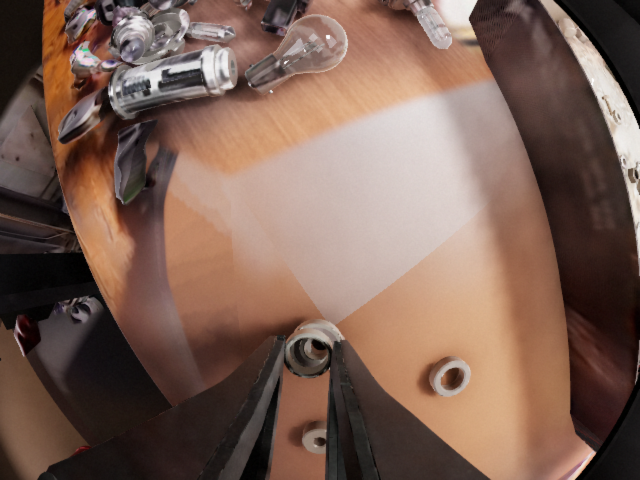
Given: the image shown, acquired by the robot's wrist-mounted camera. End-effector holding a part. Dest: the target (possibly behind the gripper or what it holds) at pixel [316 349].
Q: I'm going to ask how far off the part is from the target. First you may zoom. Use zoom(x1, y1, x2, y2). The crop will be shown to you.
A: zoom(270, 280, 390, 400)
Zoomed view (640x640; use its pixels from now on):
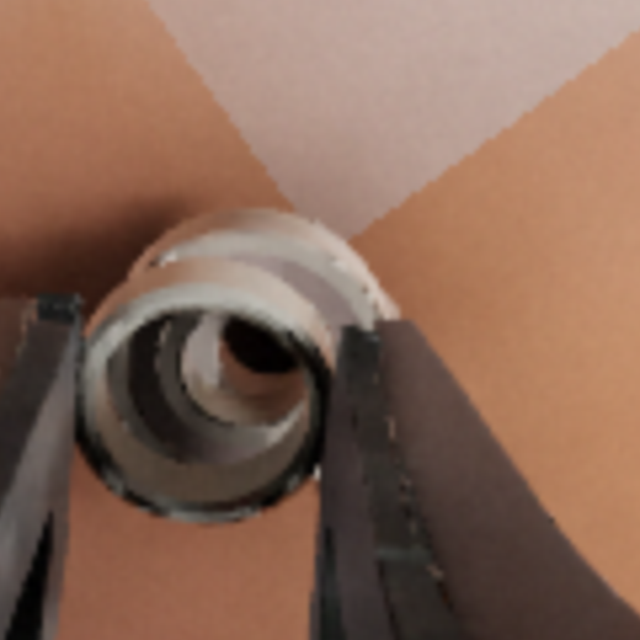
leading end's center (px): (206, 373)
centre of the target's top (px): (247, 369)
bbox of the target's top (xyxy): [102, 232, 392, 496]
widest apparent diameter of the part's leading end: 255 px
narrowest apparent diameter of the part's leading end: 229 px
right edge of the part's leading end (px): (333, 384)
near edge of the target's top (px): (261, 231)
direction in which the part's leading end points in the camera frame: [0.01, 0.01, 1.00]
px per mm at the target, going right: 13.6
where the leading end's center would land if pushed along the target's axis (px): (210, 339)
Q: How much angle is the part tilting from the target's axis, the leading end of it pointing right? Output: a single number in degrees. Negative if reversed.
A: 0
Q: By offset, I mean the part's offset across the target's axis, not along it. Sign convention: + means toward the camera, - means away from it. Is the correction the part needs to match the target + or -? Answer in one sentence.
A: The correction is -.
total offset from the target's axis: 3.6 mm
